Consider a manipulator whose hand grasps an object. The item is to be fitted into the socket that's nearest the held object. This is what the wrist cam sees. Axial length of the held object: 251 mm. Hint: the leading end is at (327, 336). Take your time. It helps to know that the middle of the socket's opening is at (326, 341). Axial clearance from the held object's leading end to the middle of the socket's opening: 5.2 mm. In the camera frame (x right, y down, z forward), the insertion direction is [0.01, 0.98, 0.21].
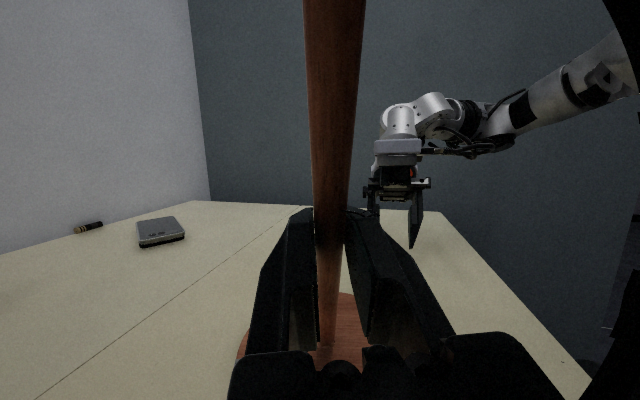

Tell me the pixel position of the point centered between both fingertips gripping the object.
(325, 210)
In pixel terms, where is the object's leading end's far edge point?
(327, 328)
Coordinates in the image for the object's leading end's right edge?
(334, 336)
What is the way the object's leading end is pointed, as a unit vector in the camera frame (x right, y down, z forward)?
[0.02, 0.70, 0.71]
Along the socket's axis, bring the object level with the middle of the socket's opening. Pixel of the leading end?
(327, 341)
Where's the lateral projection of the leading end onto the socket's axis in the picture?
(326, 336)
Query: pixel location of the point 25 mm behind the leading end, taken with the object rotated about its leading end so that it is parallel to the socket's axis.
(327, 310)
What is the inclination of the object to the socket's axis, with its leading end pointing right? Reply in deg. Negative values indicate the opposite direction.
0
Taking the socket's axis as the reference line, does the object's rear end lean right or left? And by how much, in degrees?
0°
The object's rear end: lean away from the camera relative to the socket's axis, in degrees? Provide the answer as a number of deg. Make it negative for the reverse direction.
-33
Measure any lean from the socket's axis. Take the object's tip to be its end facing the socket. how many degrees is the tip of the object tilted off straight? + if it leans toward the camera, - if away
-33°
